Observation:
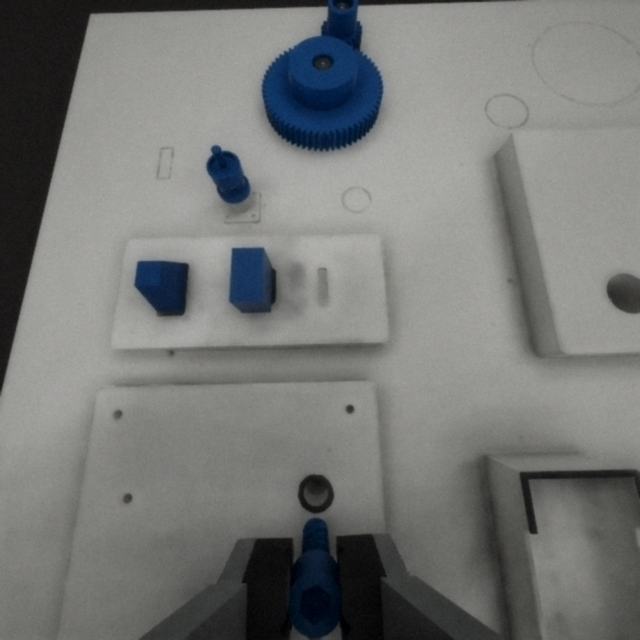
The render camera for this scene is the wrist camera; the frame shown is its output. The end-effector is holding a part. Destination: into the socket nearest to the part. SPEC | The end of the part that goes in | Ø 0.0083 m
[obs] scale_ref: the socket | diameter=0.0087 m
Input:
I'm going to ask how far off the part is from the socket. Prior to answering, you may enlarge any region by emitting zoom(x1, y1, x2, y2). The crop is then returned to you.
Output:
zoom(260, 440, 420, 600)
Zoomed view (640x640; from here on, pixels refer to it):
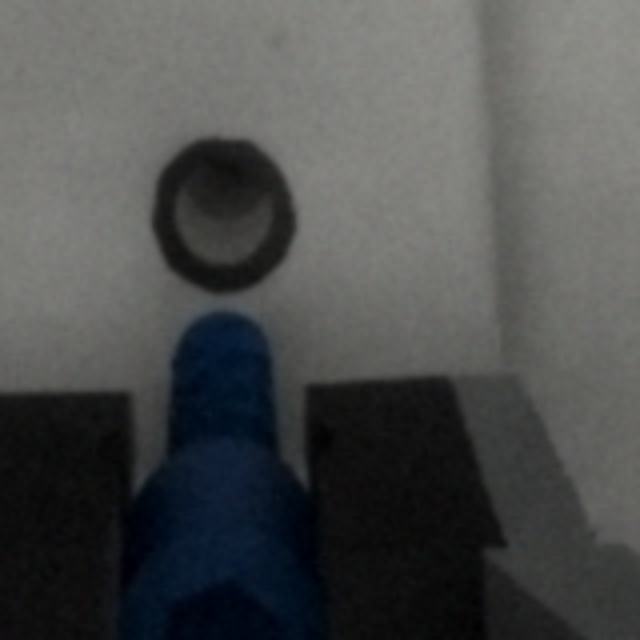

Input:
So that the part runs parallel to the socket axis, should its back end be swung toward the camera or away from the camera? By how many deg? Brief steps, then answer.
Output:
Leading end at (222,362)
20 mm back along its center line: (220,545)
If it were straight, that would be at (214,543)
The difference has a component of 2.0 px away from the camera
At about 18.59 px/mm, that's 2.0 / 18.59 = 0.1 mm
Its back end leans asin(0.1 / 20) = 0° that way
Answer: 0°

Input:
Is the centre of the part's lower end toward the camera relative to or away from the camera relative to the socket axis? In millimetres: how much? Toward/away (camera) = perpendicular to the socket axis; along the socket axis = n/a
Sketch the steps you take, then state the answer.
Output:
Leading end at (222,362), socket at (223,214)
Gap along the axis ≈ 6.4 mm
Pushed straight in, it lands at (224,321)
Its miss has a component of 106.6 px away from the camera
Scale that way ≈ 12.61 px/mm
Offset = 106.6 / 12.61 = 8.5 mm
Answer: Away, 8.5 mm

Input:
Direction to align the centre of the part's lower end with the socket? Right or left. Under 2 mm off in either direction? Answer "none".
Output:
none

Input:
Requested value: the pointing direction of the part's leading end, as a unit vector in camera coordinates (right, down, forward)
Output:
[-0.01, 0.21, 0.98]

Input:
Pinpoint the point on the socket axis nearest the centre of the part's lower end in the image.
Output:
(221,247)
